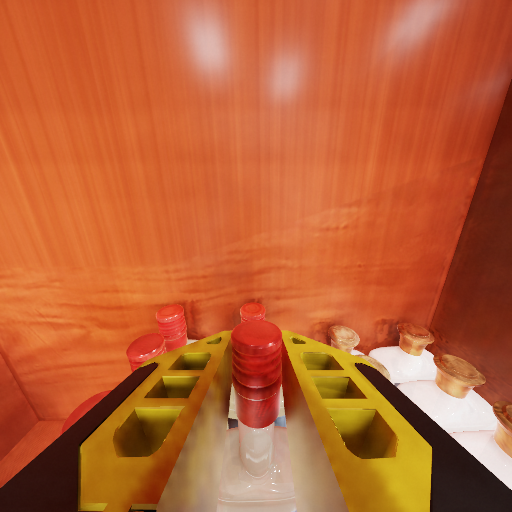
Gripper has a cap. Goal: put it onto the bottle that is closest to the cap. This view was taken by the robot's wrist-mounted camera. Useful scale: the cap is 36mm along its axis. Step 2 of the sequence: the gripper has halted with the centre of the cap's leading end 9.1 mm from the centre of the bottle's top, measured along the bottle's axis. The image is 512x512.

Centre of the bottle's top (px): [255, 410]

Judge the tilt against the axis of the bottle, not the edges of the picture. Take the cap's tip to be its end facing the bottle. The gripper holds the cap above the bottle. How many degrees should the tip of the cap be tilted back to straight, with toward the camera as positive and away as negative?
-11°

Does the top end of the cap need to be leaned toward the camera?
Yes
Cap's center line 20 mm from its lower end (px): [256, 365]
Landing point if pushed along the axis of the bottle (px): [257, 418]
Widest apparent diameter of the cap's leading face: 45 px
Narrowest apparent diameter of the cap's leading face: 43 px
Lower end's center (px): [257, 405]
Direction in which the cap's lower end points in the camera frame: [0.01, 0.99, 0.12]

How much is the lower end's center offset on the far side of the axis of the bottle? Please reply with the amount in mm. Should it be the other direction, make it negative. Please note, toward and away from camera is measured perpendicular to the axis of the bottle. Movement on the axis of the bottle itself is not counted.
-4

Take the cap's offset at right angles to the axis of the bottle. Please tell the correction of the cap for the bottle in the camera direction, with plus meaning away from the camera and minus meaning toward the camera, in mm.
+4 mm
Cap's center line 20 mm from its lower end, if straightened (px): [256, 372]
